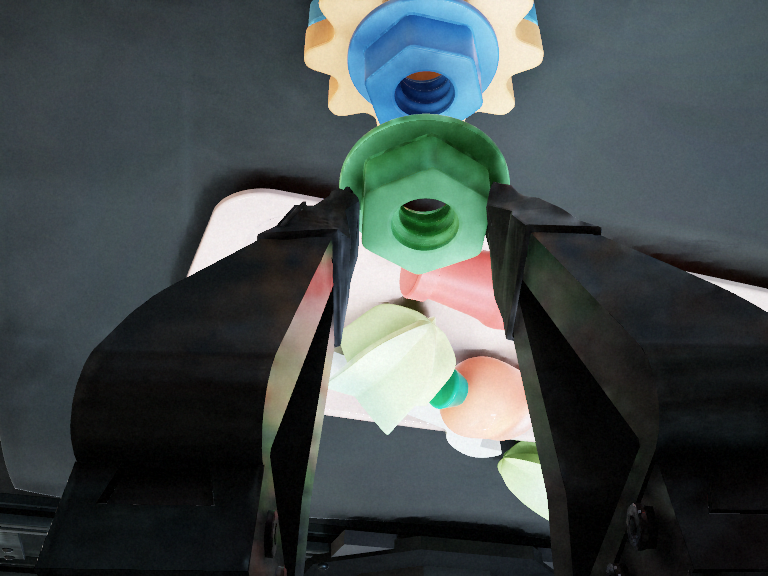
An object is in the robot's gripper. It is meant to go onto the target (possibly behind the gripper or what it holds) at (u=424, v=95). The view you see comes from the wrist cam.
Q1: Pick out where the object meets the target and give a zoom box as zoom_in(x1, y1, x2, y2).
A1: zoom_in(160, 0, 500, 340)
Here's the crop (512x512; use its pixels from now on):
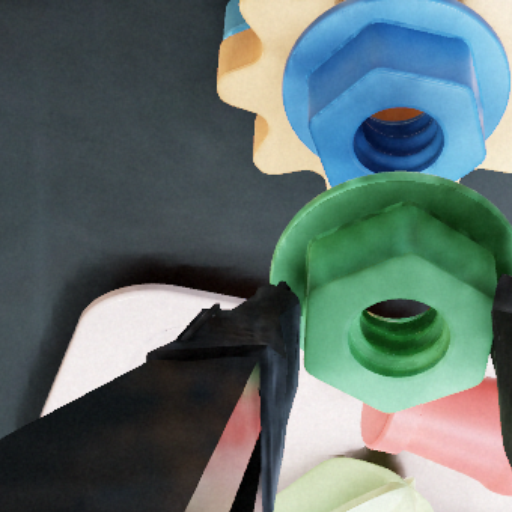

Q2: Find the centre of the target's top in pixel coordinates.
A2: (398, 143)

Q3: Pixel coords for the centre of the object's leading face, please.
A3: (397, 279)

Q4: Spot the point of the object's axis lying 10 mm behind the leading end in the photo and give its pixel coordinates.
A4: (398, 327)

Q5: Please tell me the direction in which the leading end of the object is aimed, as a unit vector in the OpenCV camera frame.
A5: [0.02, -0.71, 0.71]

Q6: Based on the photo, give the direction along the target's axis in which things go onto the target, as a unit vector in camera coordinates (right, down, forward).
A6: [0.00, -0.83, 0.55]

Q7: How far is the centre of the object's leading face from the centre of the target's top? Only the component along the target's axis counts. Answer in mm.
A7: 23.6 mm

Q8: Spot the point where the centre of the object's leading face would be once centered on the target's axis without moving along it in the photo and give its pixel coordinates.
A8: (403, 265)

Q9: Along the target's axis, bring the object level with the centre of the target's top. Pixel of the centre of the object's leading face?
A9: (392, 158)

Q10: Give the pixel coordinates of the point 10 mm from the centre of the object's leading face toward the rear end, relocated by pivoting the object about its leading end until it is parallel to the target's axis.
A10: (399, 337)

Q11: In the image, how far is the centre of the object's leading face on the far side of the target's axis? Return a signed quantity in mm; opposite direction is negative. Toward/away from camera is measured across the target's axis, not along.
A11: 2.7

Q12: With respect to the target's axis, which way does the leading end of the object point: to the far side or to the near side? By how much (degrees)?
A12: far side, 11°

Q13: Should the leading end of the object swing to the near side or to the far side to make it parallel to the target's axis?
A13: near side
